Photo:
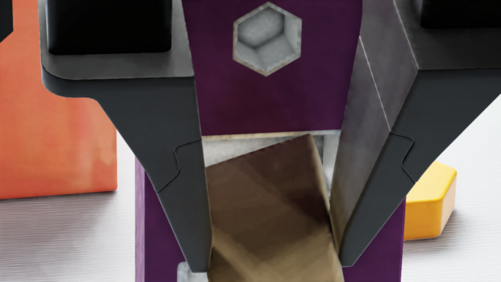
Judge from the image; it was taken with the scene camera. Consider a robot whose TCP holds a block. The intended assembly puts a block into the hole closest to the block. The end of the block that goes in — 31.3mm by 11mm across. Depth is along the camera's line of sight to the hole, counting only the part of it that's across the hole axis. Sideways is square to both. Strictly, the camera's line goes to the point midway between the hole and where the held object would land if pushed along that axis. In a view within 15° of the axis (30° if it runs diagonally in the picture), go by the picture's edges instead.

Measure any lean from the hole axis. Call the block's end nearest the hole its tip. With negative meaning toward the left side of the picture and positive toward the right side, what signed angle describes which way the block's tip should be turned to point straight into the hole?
-6°

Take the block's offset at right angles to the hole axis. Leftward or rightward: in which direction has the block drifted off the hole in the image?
Leftward

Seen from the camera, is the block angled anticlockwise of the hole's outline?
Yes

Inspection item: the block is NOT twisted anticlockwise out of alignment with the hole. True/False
False

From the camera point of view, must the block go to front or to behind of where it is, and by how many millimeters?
To behind, 3.5 mm

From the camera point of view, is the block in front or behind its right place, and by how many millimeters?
In front, 3.5 mm

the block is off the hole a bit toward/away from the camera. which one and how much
toward, 3.5 mm

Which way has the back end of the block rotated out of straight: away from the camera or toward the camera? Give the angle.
Away from the camera, 11°

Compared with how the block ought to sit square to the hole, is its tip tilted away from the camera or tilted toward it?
Toward it

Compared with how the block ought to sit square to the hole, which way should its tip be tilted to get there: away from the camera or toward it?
Away from the camera

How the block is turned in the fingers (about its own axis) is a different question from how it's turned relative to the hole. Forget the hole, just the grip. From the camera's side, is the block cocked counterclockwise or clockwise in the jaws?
counterclockwise

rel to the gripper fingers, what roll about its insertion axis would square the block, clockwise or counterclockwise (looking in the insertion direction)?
clockwise
